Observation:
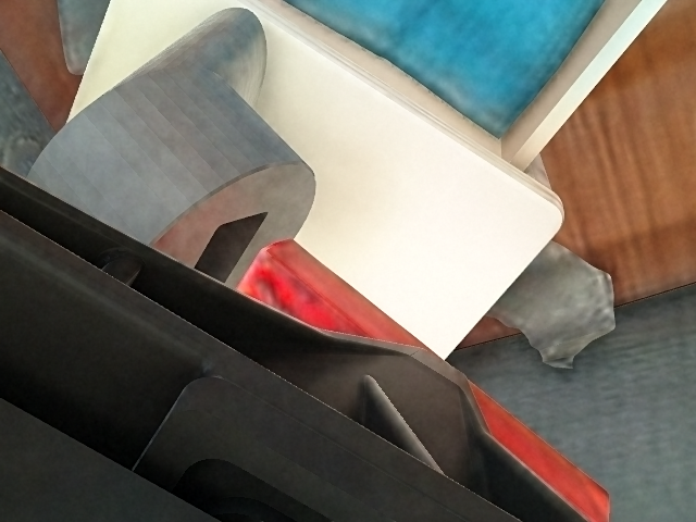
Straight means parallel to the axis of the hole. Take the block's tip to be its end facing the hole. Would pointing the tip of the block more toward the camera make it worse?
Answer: Yes
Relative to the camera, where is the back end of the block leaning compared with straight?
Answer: Away from the camera
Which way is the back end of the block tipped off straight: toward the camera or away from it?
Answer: The back end is tipped away from the camera.
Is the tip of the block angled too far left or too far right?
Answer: Too far left
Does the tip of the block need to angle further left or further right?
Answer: Further right
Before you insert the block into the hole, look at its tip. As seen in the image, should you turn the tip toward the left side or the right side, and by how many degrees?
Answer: The right side, 8.5 degrees
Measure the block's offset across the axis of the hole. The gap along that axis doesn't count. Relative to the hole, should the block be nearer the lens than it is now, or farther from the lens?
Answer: Farther
